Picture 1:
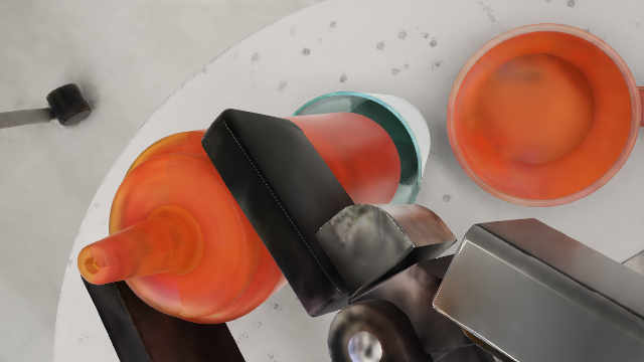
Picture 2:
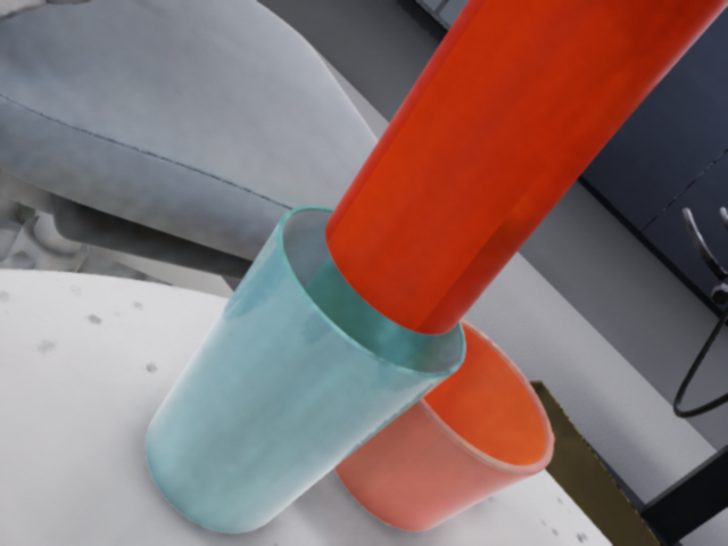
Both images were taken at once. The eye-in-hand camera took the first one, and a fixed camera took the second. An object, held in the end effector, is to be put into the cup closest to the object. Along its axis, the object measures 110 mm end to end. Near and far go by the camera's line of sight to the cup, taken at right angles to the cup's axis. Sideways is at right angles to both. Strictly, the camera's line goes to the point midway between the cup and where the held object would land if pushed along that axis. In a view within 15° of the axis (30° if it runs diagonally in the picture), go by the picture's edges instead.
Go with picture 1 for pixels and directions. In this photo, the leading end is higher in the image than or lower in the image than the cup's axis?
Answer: higher

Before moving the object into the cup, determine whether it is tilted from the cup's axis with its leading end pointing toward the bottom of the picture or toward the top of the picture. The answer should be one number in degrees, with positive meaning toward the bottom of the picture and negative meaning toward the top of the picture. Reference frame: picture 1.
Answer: -1
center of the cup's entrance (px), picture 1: (344, 169)
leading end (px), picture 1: (346, 167)
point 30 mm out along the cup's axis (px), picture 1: (315, 188)
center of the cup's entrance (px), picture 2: (376, 285)
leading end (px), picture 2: (390, 273)
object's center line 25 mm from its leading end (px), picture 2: (468, 185)
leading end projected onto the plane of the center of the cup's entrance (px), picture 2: (380, 284)
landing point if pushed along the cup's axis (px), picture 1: (348, 166)
